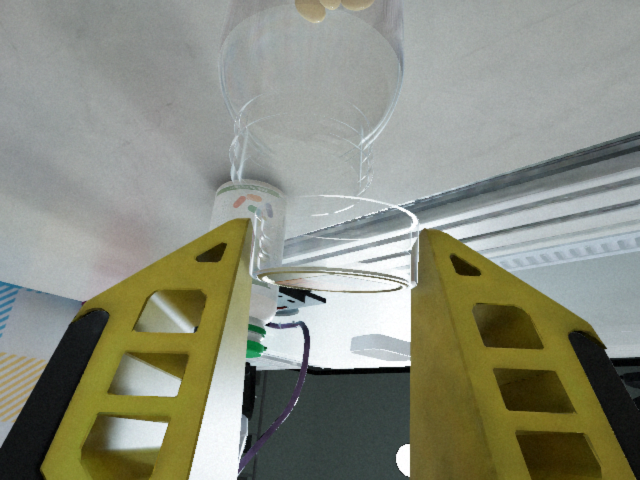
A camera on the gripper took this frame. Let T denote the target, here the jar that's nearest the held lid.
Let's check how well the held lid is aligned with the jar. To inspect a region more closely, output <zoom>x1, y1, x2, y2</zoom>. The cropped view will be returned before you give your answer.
<zoom>70, 0, 450, 380</zoom>
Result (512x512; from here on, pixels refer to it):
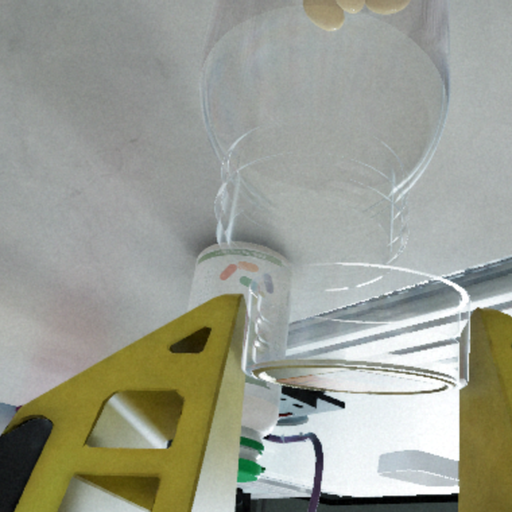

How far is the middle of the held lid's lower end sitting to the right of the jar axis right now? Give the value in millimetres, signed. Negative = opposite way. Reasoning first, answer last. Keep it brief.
Leading end at (358, 298), jar at (309, 249)
Gap along the axis ≈ 7.9 mm
Pushed straight on, it lands at (360, 259)
Its miss has a component of 52.4 px to the right
Scale that way ≈ 5.51 px/mm
Offset = 52.4 / 5.51 = 9.5 mm
=> 9.5

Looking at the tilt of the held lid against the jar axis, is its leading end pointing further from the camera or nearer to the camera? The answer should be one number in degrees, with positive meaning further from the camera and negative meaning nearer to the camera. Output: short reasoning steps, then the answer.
Leading end at (358, 298)
10 mm back along its center line: (355, 353)
If it were straight, that would be at (355, 350)
The difference has a component of 4.0 px further from the camera
At about 2.12 px/mm, that's 4.0 / 2.12 = 1.9 mm
Its rear end leans asin(1.9 / 10) = 11° that way, so its leading end points nearer to the camera
=> -11

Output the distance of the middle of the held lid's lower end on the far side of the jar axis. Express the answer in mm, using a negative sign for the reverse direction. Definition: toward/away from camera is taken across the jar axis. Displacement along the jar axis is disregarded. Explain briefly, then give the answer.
Leading end at (358, 298), jar at (309, 249)
Gap along the axis ≈ 7.9 mm
Pushed straight on, it lands at (360, 259)
Its miss has a component of 6.1 px further from the camera
Scale that way ≈ 2.82 px/mm
Offset = 6.1 / 2.82 = 2.2 mm
=> 2.2

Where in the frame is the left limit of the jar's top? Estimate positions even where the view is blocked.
(216, 241)

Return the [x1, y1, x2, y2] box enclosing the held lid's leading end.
[248, 261, 469, 323]

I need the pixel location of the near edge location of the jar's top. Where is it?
(309, 192)
